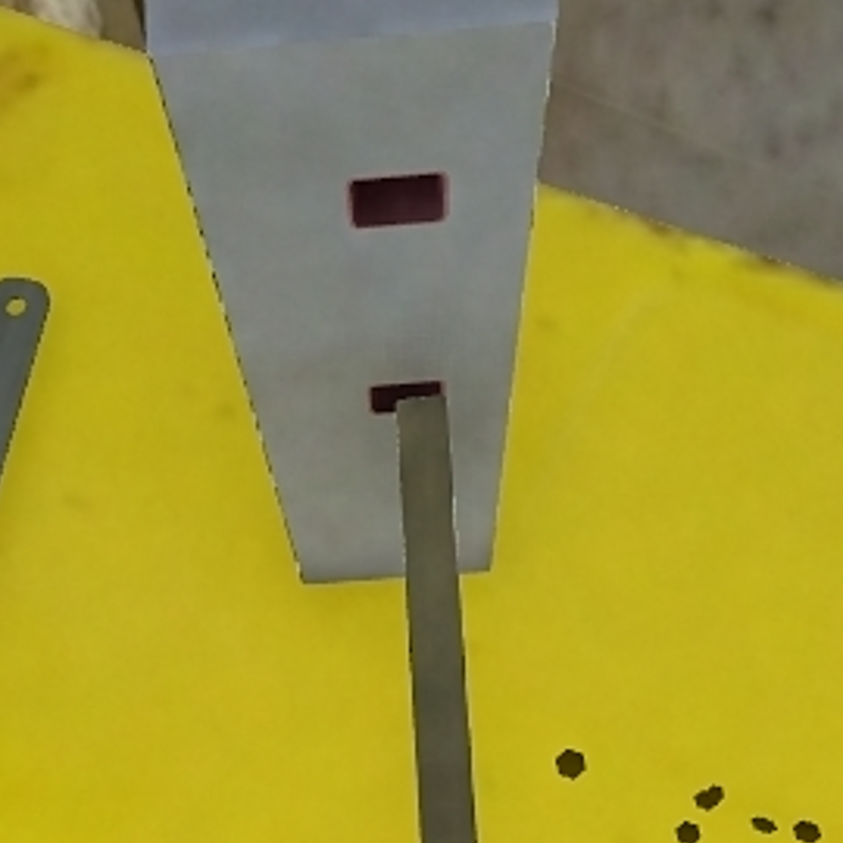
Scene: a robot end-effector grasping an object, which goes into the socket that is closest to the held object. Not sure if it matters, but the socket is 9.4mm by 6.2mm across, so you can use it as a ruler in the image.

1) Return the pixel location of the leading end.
(421, 402)
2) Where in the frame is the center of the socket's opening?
(406, 398)
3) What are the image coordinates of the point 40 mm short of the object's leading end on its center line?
(441, 719)
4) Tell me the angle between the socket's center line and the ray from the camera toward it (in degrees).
57°
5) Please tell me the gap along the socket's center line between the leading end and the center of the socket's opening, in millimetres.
7.1 mm
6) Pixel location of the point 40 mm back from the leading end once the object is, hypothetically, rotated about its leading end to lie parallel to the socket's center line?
(442, 720)
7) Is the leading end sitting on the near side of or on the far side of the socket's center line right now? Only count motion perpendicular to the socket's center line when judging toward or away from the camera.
Near side
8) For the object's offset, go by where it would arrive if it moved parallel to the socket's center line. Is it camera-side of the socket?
Yes.
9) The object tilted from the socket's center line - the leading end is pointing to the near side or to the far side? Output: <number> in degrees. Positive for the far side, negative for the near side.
1
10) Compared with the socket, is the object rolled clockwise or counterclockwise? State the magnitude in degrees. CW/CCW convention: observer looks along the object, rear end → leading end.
Counterclockwise, 5°
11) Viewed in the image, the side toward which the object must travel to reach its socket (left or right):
Left
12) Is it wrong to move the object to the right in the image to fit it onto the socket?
Yes
